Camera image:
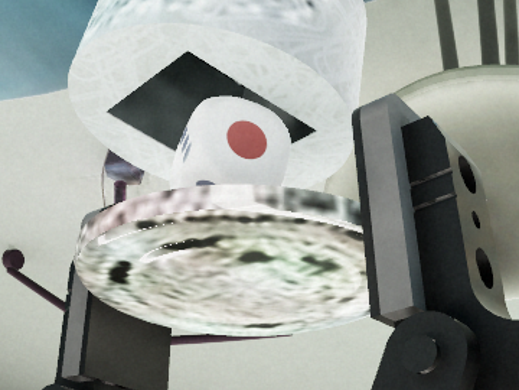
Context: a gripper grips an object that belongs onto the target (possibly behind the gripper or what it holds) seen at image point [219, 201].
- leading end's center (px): [245, 266]
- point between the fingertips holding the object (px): [250, 190]
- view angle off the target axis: 63°
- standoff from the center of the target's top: 9.0 mm
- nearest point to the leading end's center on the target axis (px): [209, 246]
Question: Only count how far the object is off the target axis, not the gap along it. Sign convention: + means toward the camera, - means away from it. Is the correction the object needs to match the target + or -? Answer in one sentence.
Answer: The correction is +.
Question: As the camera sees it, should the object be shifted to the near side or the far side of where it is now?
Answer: the near side
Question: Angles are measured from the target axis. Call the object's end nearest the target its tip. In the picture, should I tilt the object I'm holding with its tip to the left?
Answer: No
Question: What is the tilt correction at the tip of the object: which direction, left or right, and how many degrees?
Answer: Right, 9°
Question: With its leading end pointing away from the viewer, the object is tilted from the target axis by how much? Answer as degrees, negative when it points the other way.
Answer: +1
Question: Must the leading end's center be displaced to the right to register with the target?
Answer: no
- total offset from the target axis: 8.6 mm
